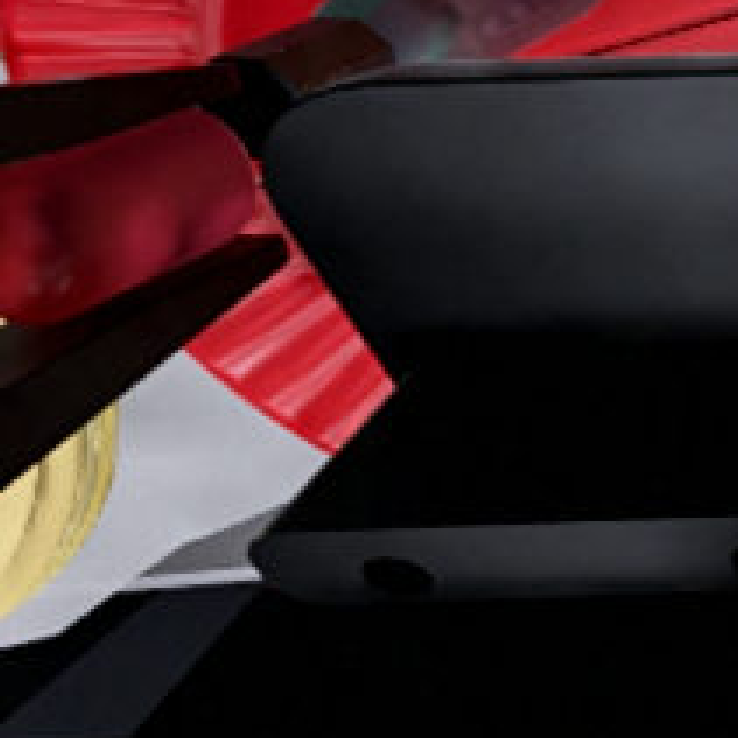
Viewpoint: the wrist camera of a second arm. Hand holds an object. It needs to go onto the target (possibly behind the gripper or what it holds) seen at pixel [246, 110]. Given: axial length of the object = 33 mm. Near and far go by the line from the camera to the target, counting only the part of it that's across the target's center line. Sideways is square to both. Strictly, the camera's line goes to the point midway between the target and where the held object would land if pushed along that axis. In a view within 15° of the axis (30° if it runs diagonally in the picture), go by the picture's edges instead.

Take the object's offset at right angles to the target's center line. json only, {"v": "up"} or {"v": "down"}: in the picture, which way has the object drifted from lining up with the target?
{"v": "down"}
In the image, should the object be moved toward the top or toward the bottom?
Top
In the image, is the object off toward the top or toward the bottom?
Bottom
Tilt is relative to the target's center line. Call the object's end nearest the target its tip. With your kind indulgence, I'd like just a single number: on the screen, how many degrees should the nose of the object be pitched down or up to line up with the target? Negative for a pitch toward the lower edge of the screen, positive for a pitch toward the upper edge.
+7°
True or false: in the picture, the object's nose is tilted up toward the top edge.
False
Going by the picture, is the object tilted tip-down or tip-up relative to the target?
tip-down
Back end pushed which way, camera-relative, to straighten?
Toward the camera.
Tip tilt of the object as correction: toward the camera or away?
As correction, the tip should be tilted 10° away from the camera.
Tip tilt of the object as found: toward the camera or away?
As found, the tip is tilted 10° toward the camera.
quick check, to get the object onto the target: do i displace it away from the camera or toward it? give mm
toward the camera, 3 mm
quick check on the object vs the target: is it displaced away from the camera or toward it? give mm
away from the camera, 3 mm
